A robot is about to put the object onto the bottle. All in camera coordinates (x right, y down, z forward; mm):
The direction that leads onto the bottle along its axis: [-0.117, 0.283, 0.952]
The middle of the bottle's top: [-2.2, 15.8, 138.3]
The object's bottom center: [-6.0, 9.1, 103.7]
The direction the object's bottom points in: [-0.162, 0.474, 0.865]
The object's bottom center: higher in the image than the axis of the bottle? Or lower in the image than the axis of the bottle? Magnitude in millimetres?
3.4 mm lower

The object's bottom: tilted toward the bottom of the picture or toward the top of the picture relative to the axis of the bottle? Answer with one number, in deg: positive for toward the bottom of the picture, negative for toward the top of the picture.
12

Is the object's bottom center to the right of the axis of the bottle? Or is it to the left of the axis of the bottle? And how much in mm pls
7.9 mm left

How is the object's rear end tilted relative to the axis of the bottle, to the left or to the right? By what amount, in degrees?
3° right
